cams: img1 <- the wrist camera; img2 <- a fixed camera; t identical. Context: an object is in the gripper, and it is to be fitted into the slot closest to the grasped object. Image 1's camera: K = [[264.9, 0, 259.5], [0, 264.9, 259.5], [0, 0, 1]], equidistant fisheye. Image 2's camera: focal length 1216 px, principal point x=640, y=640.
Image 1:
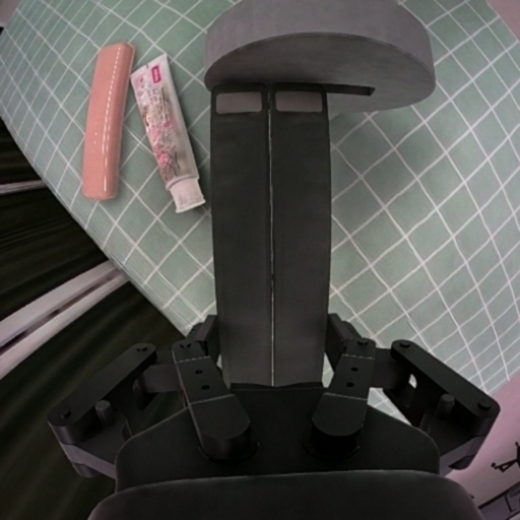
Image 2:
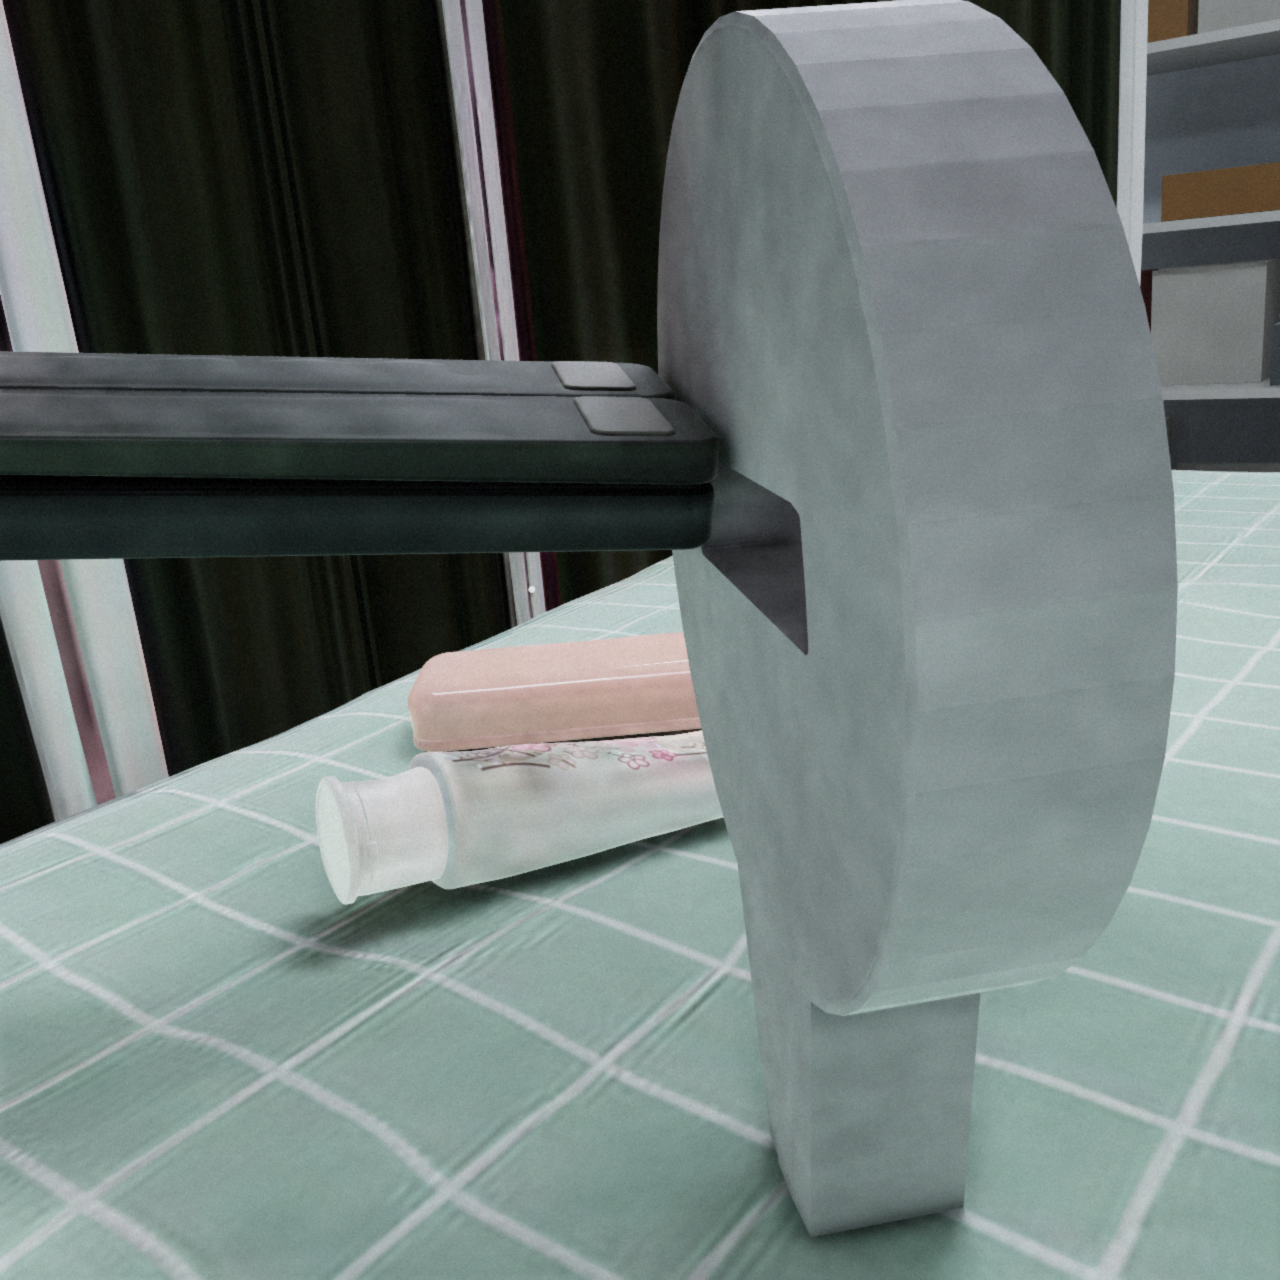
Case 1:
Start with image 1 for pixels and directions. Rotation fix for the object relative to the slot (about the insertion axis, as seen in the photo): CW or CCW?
CCW

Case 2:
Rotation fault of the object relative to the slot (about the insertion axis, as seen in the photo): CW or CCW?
CW

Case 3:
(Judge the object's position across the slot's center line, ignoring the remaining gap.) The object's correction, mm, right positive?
29 mm

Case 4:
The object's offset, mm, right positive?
-29 mm

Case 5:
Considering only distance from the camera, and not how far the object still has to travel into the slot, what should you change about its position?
Move it farther from the camera

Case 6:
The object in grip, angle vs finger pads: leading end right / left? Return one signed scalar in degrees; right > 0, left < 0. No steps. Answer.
0

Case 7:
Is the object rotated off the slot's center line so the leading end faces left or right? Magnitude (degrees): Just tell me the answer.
1° left

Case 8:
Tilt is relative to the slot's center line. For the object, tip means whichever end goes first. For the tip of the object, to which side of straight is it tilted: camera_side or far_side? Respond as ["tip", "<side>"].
["tip", "far_side"]
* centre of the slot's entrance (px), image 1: x=320, y=88
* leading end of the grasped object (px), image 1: x=268, y=87
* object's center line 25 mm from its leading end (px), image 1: x=269, y=128
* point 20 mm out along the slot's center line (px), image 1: x=321, y=120
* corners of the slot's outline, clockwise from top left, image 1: x=263, y=83, x=377, y=87, x=370, y=96, x=267, y=93
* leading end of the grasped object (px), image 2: x=679, y=444
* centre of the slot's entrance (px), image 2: x=741, y=535
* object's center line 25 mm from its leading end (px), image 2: x=521, y=443
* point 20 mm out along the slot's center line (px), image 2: x=598, y=552
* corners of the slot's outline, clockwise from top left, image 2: x=693, y=446, x=800, y=508, x=808, y=658, x=701, y=553
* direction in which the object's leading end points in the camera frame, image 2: [0.98, -0.02, 0.17]
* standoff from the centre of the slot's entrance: 3 mm
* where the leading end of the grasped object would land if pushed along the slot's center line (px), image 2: x=696, y=442
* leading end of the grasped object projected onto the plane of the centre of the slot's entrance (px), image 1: x=268, y=83

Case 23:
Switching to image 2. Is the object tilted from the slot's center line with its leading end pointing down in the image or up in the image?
down
